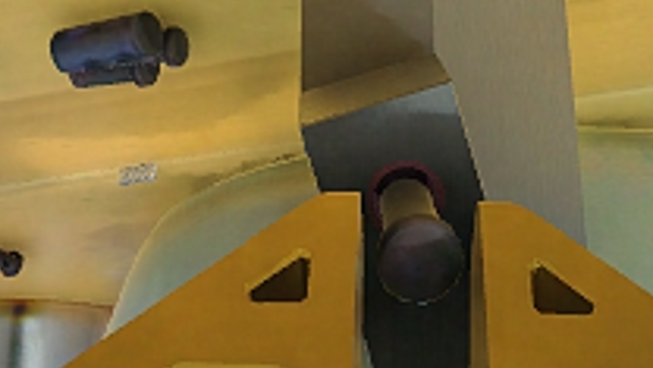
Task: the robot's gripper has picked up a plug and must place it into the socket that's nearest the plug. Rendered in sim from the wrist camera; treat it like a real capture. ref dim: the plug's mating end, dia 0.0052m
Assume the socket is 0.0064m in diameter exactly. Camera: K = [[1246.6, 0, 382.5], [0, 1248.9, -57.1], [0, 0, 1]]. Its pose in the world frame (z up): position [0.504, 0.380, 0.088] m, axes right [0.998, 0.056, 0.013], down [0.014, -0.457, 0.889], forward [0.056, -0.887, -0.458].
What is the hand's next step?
It's lined up and straight, so slide it straight in.

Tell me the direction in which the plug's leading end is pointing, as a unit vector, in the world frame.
[0.00, -0.85, -0.53]

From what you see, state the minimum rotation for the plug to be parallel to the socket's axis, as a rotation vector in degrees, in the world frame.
[-1, 0, 0]

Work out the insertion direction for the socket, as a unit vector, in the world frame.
[0.00, -0.86, -0.52]
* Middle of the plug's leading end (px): (405, 203)
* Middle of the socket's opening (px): (405, 199)
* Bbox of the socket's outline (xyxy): [372, 167, 438, 231]
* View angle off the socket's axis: 16°
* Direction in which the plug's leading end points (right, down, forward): [-0.06, -0.09, 0.99]
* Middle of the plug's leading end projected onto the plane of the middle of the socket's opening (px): (403, 197)
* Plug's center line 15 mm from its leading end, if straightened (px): (418, 251)
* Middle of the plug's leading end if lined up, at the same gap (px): (407, 205)
